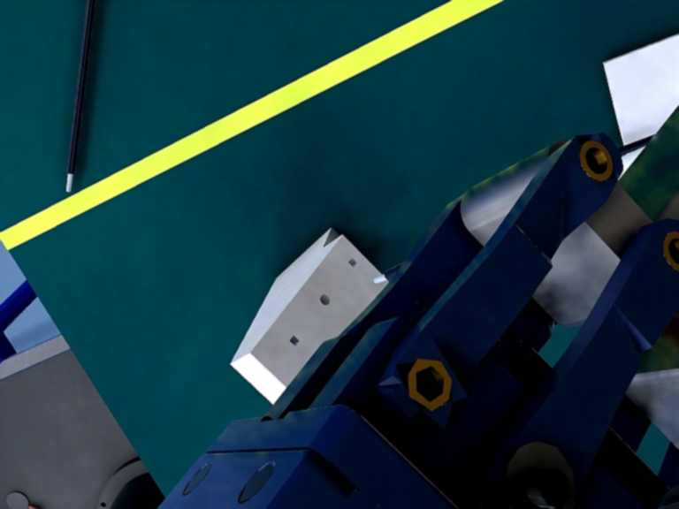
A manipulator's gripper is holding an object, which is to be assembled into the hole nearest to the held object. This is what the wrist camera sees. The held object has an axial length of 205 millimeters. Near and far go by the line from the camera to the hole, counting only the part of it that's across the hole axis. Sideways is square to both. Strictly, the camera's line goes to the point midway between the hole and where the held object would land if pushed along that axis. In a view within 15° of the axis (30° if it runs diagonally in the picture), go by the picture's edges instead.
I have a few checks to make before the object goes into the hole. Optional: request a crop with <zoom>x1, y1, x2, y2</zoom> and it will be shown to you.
<zoom>300, 240, 420, 360</zoom>
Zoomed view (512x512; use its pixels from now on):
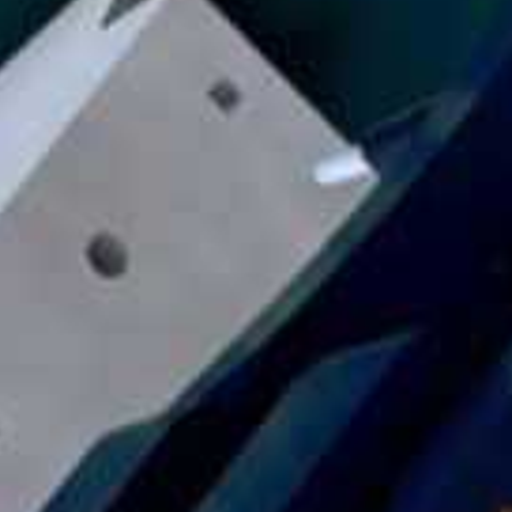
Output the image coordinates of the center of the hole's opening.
(107, 255)
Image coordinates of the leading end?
(326, 172)
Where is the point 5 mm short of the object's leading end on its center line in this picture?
(353, 161)
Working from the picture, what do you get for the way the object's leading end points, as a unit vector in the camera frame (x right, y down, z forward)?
[-0.43, 0.23, 0.87]
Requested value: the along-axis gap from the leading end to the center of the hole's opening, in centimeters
4.20 cm
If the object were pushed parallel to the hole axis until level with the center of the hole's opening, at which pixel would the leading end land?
(85, 312)
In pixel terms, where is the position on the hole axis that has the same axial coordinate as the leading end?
(347, 112)
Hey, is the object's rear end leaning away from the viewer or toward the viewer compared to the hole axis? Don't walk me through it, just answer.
Toward
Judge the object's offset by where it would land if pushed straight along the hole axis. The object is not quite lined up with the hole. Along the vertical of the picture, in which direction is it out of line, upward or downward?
Downward
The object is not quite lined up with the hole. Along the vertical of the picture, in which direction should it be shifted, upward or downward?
Upward
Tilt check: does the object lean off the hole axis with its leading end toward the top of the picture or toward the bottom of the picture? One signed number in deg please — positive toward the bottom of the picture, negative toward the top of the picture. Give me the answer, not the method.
-3
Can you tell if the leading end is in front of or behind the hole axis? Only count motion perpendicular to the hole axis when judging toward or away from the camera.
In front
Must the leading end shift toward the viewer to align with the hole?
No
